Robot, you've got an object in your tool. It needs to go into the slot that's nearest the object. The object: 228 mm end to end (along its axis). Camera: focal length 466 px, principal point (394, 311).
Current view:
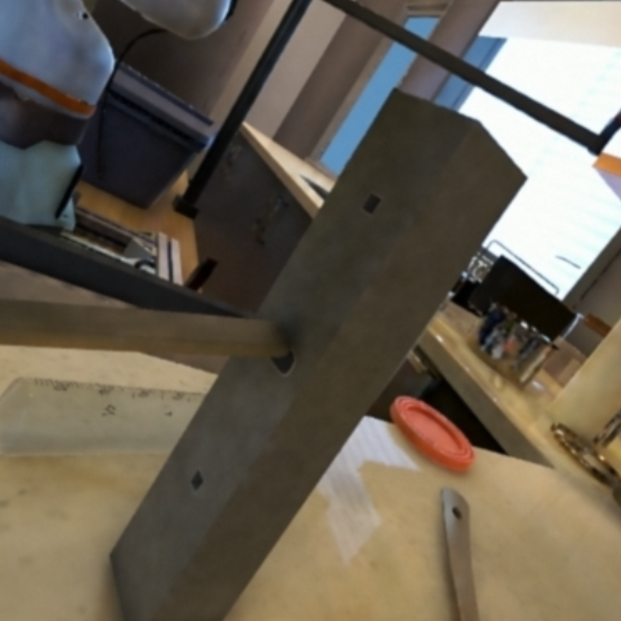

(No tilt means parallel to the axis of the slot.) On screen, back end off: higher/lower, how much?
Lower, 9°

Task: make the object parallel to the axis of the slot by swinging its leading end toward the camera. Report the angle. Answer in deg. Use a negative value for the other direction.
-3

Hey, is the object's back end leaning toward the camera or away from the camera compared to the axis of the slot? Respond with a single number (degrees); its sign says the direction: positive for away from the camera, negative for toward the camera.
3

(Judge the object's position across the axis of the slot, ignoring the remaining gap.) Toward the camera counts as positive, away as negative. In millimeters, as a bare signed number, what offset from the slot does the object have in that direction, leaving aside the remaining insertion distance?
1
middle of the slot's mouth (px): (278, 351)
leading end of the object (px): (283, 339)
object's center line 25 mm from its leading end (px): (201, 334)
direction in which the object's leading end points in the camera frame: [0.68, 0.10, 0.73]
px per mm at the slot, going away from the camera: 2.1
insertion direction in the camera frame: [0.61, 0.25, 0.75]

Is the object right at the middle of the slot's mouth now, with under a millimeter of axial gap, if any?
yes
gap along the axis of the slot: 0 mm
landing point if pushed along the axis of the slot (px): (284, 339)
